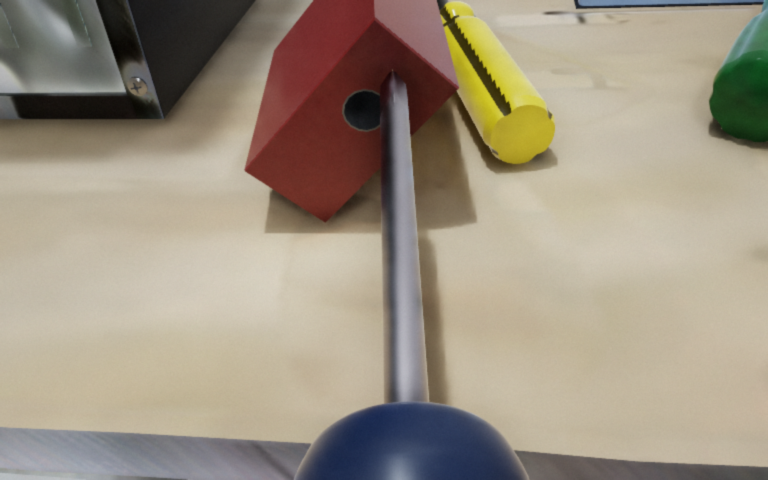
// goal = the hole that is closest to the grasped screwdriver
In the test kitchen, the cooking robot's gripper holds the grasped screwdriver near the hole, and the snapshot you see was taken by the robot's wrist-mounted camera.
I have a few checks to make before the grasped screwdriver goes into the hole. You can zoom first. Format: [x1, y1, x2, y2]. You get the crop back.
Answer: [250, 0, 490, 240]
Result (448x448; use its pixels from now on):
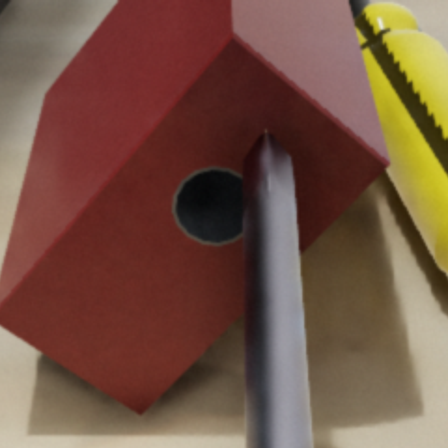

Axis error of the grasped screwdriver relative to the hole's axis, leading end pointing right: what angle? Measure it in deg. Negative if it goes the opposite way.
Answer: 1

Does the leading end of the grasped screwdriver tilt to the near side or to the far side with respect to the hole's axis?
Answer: Near side

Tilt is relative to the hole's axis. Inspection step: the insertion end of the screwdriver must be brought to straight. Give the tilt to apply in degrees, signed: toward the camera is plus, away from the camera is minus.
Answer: -4°

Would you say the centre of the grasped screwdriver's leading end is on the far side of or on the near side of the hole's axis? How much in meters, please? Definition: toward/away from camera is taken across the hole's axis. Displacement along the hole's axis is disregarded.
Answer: 0.008 m to the near side
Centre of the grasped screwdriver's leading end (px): [266, 134]
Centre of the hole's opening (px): [215, 207]
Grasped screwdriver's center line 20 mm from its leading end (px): [270, 253]
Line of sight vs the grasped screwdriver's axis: 28°
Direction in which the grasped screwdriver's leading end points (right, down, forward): [-0.01, -0.68, 0.74]
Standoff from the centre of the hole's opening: 0.001 m
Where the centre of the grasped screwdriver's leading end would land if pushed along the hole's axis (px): [265, 130]
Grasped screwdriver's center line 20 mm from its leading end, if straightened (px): [275, 239]
